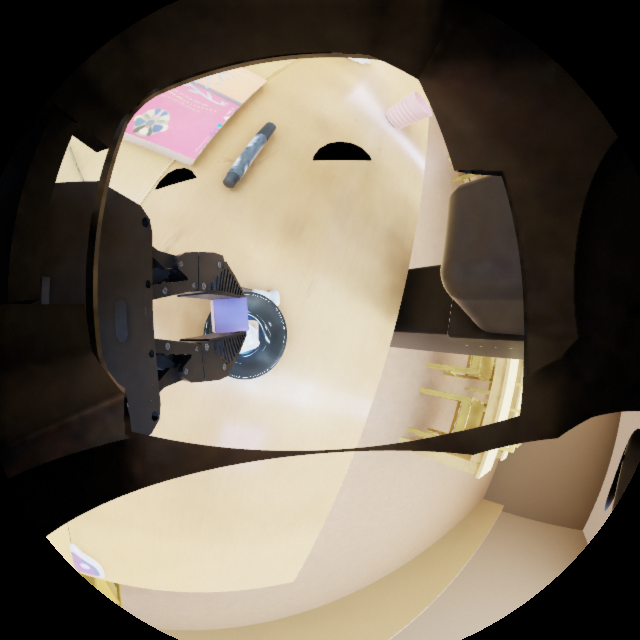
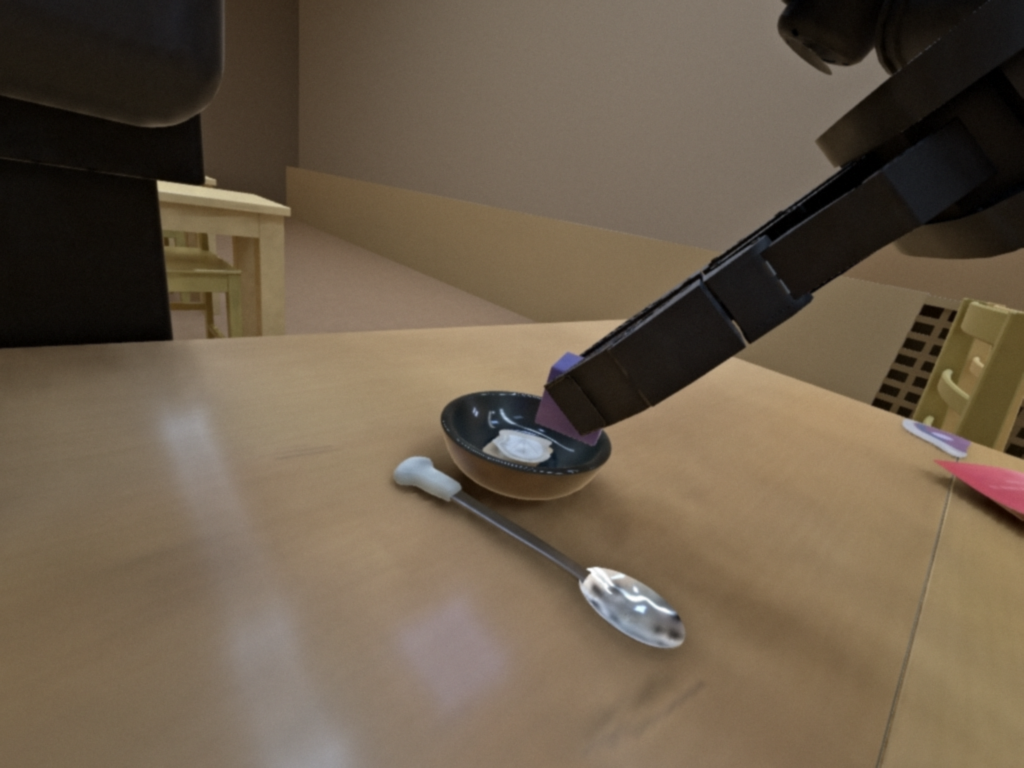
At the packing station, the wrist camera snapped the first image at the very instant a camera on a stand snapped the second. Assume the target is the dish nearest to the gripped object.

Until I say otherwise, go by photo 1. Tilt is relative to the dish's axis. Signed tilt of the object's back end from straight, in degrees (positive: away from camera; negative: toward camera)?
-4°
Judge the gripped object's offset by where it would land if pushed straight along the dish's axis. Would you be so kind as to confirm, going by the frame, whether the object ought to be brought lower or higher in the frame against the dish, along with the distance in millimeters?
Lower, 17.6 mm
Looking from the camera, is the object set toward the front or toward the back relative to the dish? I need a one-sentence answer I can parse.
It is set toward the front.
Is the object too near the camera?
Yes
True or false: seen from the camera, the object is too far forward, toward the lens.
True
